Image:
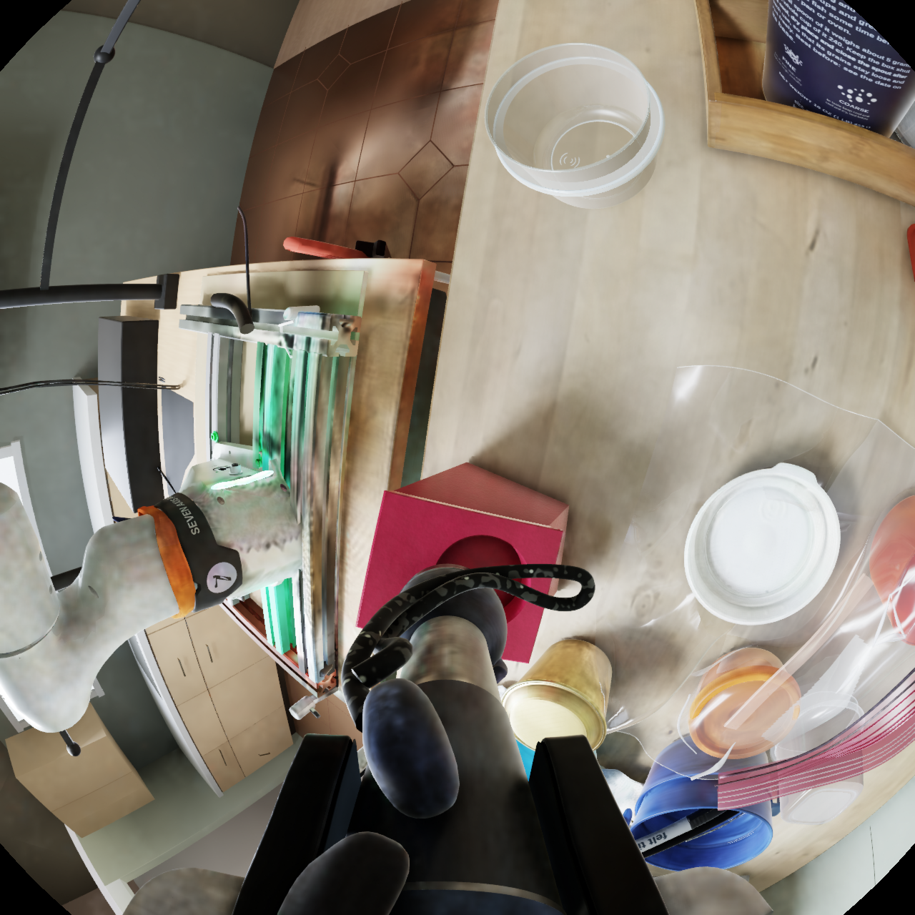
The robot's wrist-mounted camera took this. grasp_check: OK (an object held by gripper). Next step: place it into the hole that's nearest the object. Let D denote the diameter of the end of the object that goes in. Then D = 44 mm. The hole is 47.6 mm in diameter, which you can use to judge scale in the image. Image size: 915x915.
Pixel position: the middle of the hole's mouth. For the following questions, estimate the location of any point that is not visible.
[481, 583]
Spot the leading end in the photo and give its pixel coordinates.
[448, 612]
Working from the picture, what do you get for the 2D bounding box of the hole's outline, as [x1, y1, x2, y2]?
[432, 535, 530, 630]
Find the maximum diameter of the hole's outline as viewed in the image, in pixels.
99 px
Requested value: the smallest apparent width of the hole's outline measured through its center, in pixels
95 px
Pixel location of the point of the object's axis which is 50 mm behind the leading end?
[448, 656]
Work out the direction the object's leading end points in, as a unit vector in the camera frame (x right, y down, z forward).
[-0.02, 0.09, 1.00]
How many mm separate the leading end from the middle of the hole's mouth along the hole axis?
Unclear from nearly end-on: probably 17 to 38 mm. A look from the side would settle it.
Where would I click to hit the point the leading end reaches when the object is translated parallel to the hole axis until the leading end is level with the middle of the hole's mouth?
[449, 597]
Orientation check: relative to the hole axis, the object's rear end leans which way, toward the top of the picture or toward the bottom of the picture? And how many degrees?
0°
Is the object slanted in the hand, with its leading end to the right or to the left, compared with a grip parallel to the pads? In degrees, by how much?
right, 1°
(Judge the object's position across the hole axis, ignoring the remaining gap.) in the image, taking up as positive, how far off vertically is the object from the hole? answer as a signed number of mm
-6.7 mm
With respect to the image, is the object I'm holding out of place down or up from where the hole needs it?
down
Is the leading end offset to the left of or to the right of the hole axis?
left
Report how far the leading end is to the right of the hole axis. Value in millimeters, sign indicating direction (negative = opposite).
-15.7
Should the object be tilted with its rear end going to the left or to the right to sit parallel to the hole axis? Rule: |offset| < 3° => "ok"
ok
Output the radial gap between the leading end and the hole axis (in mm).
17.1 mm
